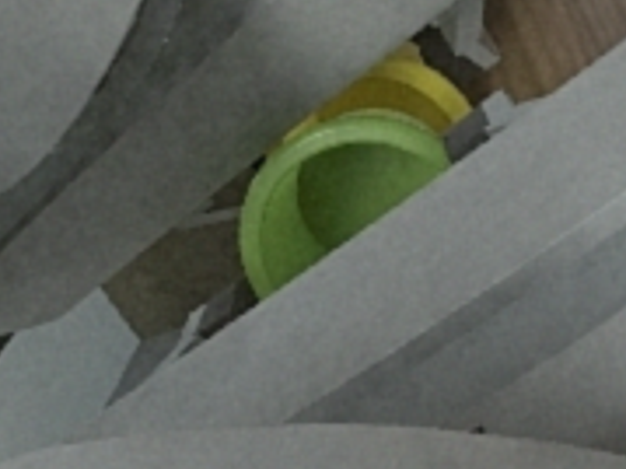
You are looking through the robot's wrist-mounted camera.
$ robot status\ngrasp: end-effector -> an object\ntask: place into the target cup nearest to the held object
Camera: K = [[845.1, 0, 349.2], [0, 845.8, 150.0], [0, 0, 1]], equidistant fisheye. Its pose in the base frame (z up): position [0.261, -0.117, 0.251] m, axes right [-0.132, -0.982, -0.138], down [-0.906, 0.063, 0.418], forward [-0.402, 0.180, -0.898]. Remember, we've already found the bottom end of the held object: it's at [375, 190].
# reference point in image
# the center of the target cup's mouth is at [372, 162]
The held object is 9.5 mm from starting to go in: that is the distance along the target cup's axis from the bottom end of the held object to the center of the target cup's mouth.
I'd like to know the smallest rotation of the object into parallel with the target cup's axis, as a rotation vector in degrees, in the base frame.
[-5, -10, 0]
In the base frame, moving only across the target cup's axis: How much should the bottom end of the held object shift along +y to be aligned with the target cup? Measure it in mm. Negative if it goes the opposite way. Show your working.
Move right ≈ -2.3 mm, along [-0.33, -0.94, 0.00]
Move to the far side ≈ -2.1 mm, along [-0.94, 0.33, 0.00]
y: -2.3 × -0.94 + -2.1 × 0.33 = 1.5 mm
Answer: +1.5
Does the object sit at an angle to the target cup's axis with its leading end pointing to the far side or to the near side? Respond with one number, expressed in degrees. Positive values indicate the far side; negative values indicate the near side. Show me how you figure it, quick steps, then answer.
If it were straight, the object would be seen about 28° from end-on
It's seen about 17° from end-on
Its back end leans 28 - 17 = 11° to the near side, so its leading end points to the far side
Answer: +11
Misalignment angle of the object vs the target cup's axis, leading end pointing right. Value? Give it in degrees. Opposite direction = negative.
-1
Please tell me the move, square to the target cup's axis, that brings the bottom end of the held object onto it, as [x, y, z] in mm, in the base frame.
[2.8, 1.4, 0.0]
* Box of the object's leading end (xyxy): [293, 108, 459, 267]
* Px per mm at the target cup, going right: 4.1
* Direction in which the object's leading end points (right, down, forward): [0.08, -0.25, 0.97]
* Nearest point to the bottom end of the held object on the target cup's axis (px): [368, 180]
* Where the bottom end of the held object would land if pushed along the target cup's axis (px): [380, 172]
